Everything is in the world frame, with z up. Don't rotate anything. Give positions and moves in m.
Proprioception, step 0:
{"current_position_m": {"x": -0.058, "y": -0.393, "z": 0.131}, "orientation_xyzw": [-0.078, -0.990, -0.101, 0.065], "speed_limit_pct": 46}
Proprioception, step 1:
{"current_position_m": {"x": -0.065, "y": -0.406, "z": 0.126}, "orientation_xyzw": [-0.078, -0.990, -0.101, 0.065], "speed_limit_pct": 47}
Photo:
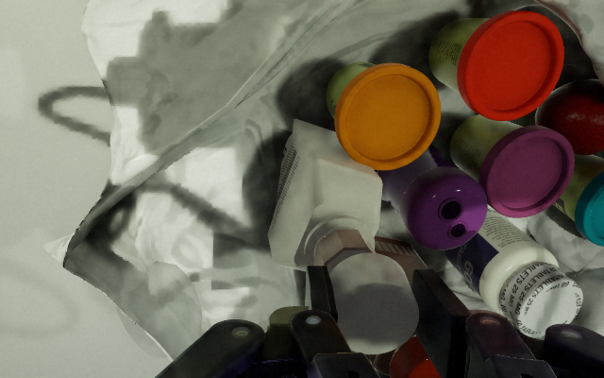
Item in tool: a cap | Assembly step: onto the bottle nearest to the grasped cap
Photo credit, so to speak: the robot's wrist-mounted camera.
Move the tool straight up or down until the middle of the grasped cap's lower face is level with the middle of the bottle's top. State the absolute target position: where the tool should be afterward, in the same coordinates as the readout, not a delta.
{"x": -0.065, "y": -0.406, "z": 0.115}
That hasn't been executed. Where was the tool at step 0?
{"x": -0.058, "y": -0.393, "z": 0.131}
